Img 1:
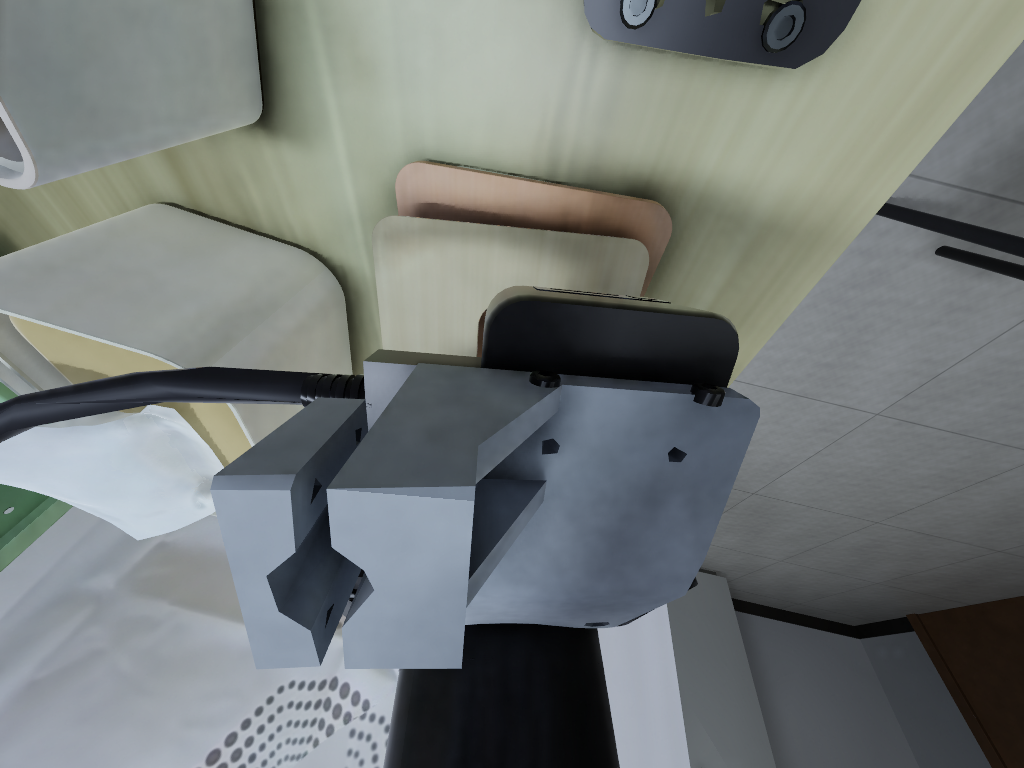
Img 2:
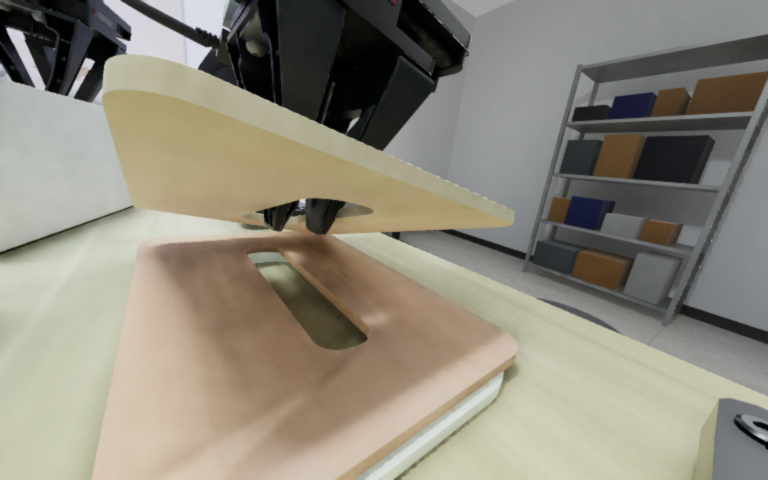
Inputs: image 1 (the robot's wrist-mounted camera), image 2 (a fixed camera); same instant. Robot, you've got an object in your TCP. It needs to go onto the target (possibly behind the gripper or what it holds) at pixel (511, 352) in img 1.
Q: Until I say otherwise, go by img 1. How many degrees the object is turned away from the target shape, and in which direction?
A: 2° counterclockwise
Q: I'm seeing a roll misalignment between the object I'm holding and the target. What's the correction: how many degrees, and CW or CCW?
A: 2° CW
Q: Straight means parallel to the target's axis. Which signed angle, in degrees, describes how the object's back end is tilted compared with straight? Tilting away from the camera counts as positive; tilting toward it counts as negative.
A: -17°
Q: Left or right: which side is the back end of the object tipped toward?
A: Right
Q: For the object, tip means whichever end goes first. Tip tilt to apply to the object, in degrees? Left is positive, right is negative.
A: -9°
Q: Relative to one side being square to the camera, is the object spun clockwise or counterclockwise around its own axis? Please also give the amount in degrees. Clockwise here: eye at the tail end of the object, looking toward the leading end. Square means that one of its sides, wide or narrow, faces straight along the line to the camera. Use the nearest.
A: 8° clockwise
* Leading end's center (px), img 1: (502, 390)
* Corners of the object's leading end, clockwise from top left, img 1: (372, 212), (650, 240), (579, 497), (400, 494)
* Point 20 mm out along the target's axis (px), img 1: (505, 375)
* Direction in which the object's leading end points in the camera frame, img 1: [-0.07, -0.50, 0.86]
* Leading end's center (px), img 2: (295, 215)
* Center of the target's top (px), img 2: (292, 279)
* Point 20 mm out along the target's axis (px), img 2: (293, 239)
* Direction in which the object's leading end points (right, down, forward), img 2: [-0.08, 0.99, -0.08]
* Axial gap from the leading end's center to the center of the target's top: 32 mm
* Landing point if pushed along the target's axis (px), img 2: (292, 279)
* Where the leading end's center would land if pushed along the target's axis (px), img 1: (511, 352)
